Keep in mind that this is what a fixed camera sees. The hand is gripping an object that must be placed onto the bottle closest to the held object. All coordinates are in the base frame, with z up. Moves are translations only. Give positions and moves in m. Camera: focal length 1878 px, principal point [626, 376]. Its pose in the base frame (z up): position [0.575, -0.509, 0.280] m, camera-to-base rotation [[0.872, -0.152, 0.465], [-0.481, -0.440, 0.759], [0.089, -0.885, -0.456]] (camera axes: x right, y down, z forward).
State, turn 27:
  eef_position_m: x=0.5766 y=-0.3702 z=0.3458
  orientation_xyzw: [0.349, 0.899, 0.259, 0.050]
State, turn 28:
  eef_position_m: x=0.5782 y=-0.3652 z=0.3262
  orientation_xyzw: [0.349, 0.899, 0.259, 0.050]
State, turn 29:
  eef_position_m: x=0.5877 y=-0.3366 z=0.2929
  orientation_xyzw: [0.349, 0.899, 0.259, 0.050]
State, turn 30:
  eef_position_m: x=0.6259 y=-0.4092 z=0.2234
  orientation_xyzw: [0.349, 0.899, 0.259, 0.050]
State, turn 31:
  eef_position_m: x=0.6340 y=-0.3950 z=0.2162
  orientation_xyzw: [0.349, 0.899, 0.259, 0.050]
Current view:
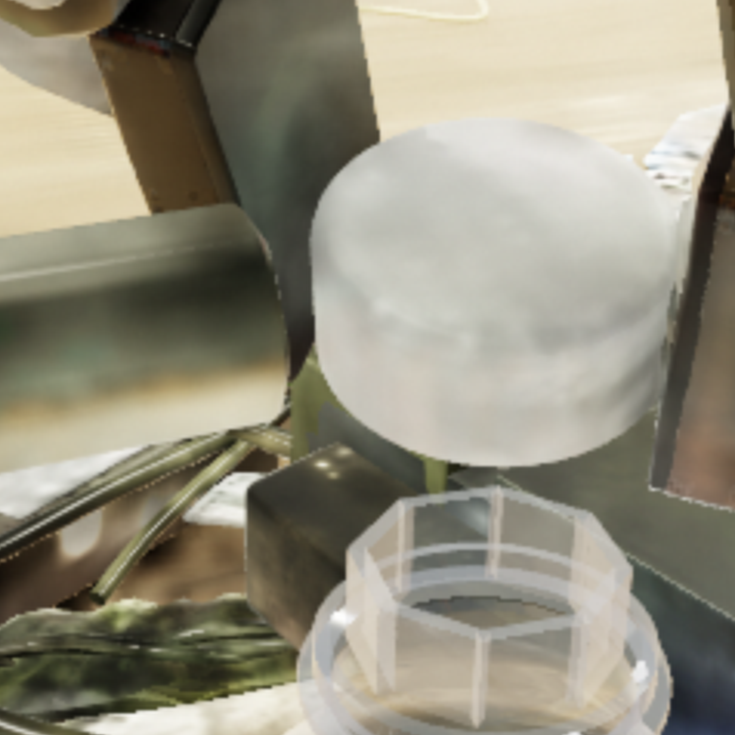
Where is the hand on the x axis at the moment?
0.6340 m
